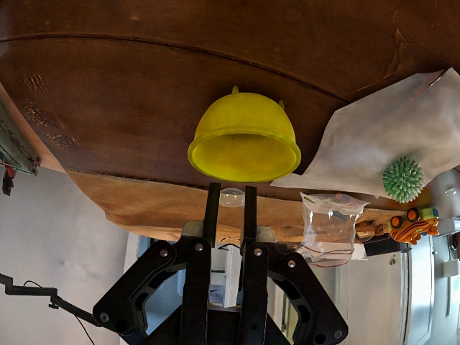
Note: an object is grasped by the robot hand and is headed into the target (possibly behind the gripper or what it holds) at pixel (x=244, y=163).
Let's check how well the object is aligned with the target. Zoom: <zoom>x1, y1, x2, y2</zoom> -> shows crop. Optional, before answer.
<zoom>130, 50, 330, 250</zoom>
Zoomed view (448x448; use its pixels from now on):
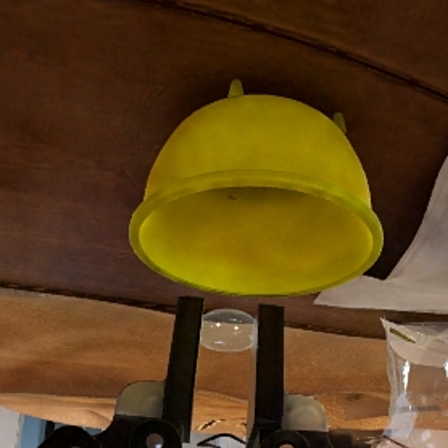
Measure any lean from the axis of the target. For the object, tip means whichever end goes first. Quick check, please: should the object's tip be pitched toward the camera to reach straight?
Yes
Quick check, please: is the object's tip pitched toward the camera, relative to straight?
No
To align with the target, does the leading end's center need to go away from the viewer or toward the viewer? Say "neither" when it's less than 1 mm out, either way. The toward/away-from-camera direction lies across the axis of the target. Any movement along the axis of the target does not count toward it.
toward
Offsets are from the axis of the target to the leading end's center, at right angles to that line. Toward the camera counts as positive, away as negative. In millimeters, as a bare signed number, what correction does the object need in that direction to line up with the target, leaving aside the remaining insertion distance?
34
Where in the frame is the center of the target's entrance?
(255, 252)
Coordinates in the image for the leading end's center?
(228, 315)
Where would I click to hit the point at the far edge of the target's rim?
(251, 295)
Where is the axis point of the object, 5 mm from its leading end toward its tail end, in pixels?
(227, 330)
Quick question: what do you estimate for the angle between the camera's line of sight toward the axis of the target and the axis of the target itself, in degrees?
63°
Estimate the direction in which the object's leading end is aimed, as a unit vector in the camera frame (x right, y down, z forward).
[0.04, -0.83, 0.56]
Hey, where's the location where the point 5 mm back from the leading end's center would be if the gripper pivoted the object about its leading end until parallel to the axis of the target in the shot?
(227, 331)
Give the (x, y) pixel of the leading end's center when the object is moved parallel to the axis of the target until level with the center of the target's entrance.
(228, 303)
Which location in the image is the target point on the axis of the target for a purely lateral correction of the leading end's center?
(255, 267)
